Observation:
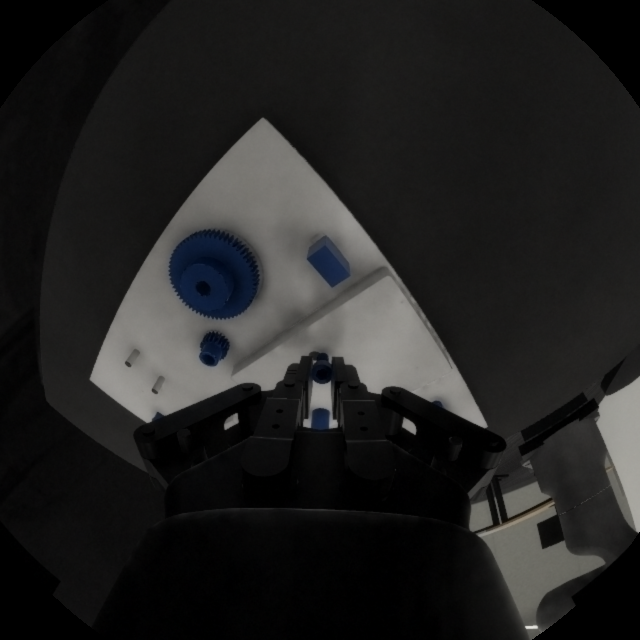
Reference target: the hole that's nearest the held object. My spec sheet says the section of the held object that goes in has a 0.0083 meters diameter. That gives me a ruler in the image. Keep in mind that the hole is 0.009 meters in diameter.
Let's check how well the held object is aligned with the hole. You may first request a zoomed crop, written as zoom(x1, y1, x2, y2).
zoom(280, 310, 380, 410)
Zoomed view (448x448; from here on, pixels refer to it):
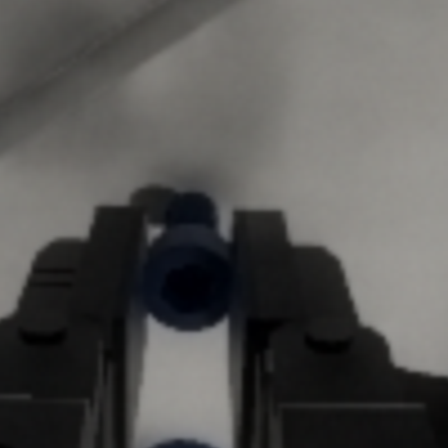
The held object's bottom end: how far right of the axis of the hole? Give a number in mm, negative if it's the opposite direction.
5.6
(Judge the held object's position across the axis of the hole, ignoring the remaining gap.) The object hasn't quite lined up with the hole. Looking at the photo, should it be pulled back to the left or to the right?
It should be pulled back to the left.
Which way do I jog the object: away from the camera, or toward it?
away
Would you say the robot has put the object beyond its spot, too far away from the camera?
No
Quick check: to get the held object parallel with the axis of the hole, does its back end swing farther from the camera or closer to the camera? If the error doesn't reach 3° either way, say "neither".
Farther
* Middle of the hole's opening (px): (156,207)
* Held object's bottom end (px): (191,215)
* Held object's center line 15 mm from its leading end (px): (188,252)
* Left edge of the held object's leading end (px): (164,213)
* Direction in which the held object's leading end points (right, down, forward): [0.03, -0.21, 0.98]
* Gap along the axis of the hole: 4.1 mm
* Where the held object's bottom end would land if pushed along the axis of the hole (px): (192,197)
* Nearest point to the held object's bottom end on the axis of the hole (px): (154,225)
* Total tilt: 24°
